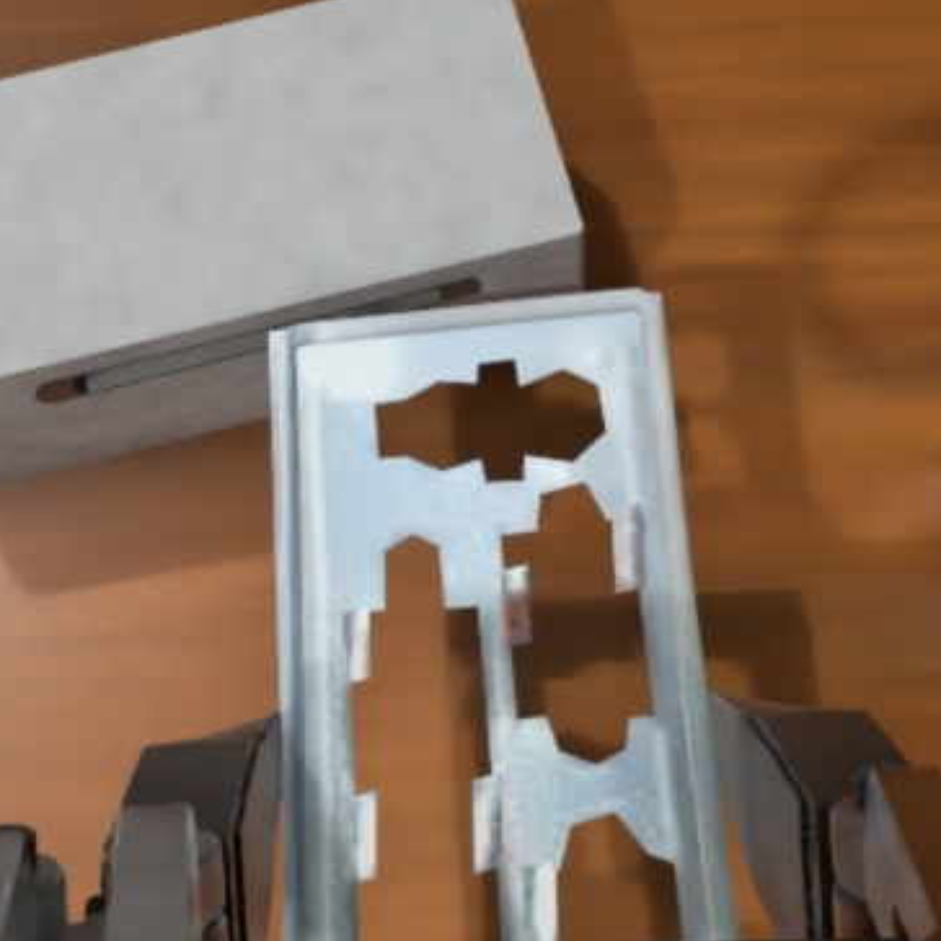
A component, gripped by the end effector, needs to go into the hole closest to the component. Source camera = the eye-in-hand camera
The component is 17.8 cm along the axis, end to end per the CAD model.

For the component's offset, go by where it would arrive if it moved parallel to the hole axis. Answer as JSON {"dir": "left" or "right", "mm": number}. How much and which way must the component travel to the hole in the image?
{"dir": "left", "mm": 27.9}

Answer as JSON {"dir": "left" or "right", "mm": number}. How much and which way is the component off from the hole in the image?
{"dir": "right", "mm": 27.9}

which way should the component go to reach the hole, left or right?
left

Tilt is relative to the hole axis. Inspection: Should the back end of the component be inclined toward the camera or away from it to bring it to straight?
The back end should be inclined 2° away from the camera.

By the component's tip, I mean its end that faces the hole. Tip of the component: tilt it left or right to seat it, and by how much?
Left by 10°

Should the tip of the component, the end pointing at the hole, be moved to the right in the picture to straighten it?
No

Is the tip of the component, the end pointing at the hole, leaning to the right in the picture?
Yes

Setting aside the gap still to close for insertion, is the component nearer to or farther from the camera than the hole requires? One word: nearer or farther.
nearer

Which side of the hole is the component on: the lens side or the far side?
the lens side
